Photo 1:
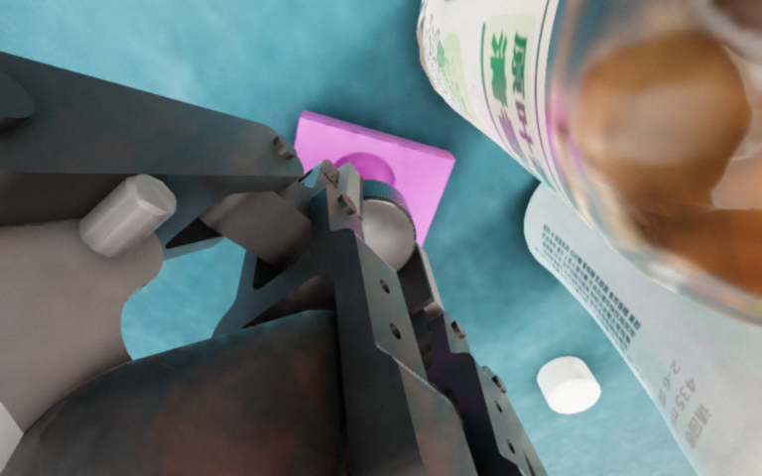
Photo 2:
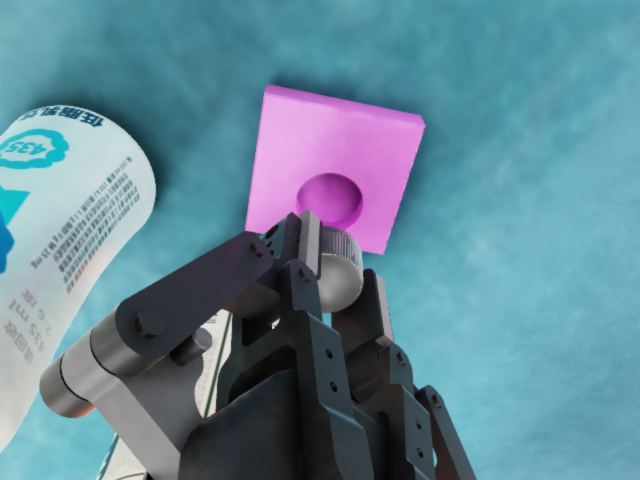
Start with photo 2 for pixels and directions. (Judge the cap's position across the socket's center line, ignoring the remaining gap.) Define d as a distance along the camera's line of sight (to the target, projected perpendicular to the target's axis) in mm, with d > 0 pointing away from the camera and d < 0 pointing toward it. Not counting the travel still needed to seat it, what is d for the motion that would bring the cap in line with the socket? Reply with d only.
-3
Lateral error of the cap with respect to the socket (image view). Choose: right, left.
Left
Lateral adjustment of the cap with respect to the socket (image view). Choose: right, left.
Right
